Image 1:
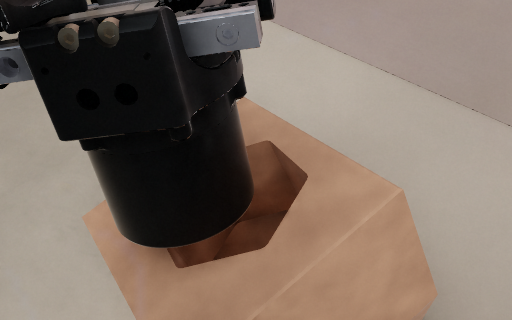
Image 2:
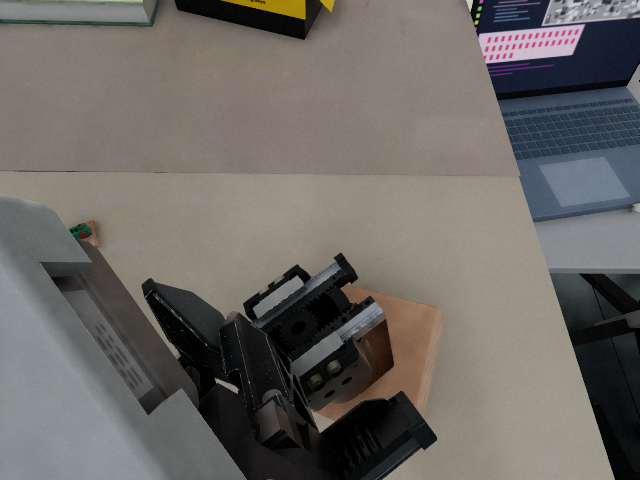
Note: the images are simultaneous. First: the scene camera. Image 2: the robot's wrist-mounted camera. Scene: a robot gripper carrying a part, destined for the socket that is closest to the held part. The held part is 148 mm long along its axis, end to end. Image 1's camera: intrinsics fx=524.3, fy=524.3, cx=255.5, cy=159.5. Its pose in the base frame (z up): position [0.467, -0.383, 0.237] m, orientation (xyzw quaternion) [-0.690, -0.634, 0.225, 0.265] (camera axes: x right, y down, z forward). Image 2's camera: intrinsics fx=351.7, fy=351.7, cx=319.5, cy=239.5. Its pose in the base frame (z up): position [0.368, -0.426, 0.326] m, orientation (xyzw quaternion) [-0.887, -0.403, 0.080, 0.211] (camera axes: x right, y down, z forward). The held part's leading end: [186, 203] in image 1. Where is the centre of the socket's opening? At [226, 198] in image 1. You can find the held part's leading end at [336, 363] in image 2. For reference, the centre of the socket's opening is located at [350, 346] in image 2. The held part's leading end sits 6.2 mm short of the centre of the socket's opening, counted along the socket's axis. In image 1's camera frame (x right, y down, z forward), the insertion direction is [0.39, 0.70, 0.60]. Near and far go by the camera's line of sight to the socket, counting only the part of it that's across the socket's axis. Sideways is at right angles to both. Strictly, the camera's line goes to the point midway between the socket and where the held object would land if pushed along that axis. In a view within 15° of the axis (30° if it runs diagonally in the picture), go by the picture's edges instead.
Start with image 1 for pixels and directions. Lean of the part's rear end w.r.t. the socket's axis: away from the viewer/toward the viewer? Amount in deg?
away, 3°
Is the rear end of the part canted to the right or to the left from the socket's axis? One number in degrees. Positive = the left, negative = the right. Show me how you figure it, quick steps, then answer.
Leading end at [186, 203]
50 mm back along its center line: [146, 71]
If it were straight, that would be at [106, 92]
The difference has a component of 44.7 px to the right
At about 3.39 px/mm, that's 44.7 / 3.39 = 13.2 mm
Its rear end leans asin(13.2 / 50) = 15° that way, so its leading end points to the left
So: -15
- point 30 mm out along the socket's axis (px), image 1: [187, 137]
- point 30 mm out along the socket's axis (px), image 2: [334, 344]
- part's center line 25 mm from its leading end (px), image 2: [324, 352]
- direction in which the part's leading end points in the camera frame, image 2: [0.32, 0.53, 0.79]
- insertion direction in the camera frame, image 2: [0.39, 0.29, 0.87]
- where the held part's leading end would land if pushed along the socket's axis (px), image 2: [340, 363]
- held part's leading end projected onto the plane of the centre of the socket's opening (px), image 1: [194, 215]
